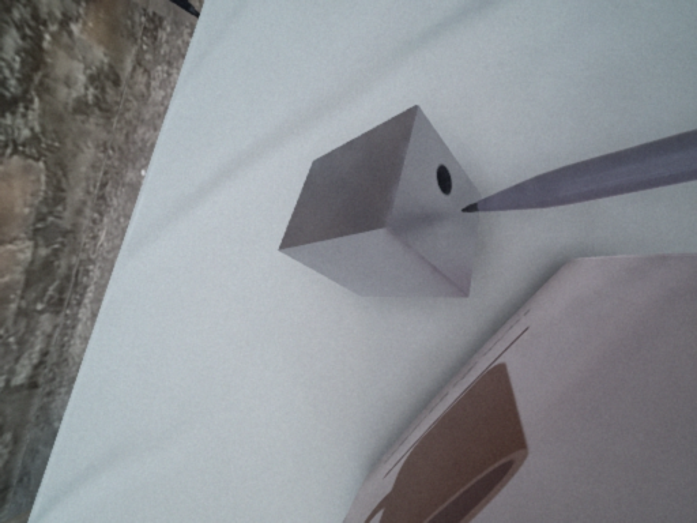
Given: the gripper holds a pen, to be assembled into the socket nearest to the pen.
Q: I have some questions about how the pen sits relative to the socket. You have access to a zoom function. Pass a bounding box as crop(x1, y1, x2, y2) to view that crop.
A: crop(360, 80, 590, 310)
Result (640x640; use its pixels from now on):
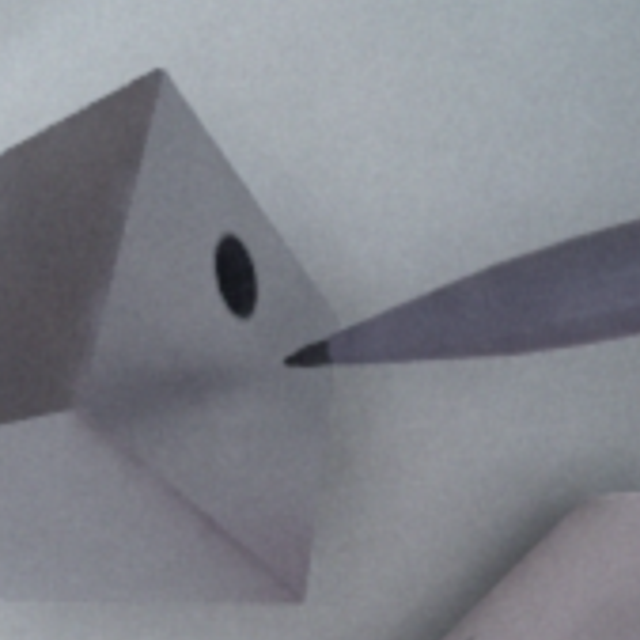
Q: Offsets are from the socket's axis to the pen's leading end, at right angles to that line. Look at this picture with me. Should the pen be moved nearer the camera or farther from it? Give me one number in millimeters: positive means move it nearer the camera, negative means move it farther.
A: +4.0 mm
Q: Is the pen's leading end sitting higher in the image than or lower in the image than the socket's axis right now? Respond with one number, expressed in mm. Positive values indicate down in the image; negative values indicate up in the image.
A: +8.9
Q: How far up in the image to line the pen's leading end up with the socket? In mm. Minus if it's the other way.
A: +8.9
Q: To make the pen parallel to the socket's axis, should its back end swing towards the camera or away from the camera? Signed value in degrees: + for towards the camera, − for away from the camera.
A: -5
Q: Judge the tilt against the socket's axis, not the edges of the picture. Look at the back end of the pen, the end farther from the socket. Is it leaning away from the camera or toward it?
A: Toward it
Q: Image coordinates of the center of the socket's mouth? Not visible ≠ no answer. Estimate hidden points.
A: (236, 276)
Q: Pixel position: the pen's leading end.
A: (285, 362)
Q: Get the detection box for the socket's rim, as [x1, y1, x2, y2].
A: [215, 235, 256, 318]
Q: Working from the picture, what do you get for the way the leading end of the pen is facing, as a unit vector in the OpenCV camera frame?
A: [-0.62, 0.08, 0.78]
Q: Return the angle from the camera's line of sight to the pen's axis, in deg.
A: 61
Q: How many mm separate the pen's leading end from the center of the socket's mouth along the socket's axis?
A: 1.2 mm
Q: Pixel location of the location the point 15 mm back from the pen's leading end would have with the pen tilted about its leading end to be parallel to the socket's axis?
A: (460, 325)
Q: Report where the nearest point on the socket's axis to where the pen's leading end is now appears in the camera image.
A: (248, 273)
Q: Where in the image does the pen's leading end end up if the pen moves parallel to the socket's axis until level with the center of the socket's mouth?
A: (273, 364)
